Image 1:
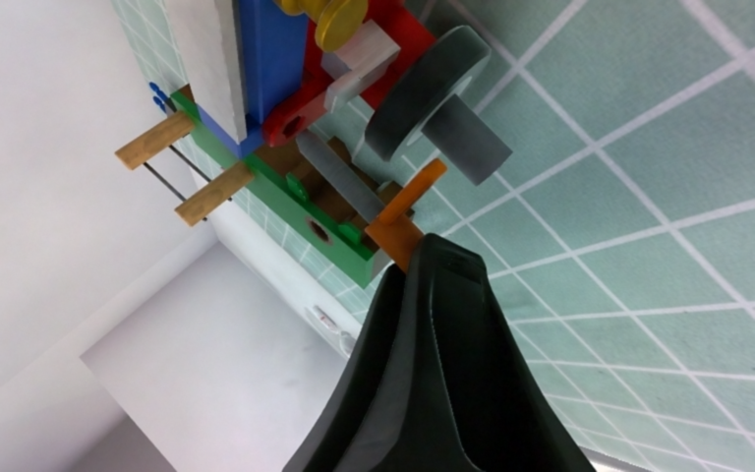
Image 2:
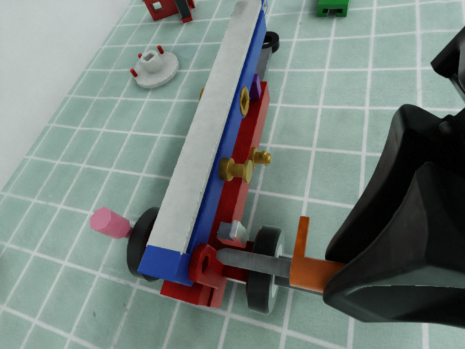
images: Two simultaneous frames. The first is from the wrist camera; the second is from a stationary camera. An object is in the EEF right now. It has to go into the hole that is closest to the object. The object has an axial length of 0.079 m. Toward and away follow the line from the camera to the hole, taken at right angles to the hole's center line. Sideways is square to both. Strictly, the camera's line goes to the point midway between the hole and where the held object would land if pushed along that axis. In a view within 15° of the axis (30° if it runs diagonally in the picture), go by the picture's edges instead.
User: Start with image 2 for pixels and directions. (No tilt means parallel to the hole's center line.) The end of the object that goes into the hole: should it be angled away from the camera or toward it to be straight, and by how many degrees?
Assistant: Toward the camera, 2°
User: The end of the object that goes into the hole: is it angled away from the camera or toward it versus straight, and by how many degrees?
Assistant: Away from the camera, 2°
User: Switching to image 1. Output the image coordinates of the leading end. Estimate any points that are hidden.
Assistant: [300, 134]
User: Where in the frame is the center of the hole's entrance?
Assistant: [293, 127]
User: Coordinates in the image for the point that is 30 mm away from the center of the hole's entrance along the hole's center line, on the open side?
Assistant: [354, 188]
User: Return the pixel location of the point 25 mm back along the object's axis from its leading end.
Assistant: [353, 189]
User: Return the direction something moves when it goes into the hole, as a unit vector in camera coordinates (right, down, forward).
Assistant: [-0.71, -0.71, 0.00]
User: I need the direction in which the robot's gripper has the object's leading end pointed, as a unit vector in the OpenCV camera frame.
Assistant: [-0.69, -0.72, 0.02]
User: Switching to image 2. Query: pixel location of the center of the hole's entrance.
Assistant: [206, 264]
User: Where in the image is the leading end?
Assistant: [217, 254]
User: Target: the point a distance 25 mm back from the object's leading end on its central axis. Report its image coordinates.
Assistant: [265, 264]
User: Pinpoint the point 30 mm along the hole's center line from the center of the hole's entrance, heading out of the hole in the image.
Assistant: [263, 277]
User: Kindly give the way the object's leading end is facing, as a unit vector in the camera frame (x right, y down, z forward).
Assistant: [-0.94, -0.08, 0.34]
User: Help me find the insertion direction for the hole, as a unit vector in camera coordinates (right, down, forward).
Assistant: [-0.94, -0.11, 0.32]
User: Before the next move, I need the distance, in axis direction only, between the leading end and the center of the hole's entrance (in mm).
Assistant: 5.5
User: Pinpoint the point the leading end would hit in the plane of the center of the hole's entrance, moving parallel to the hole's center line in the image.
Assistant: [207, 252]
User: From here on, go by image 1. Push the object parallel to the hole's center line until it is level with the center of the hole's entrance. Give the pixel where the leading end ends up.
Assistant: [288, 122]
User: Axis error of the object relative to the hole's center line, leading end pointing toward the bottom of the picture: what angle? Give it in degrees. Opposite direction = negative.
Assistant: -1
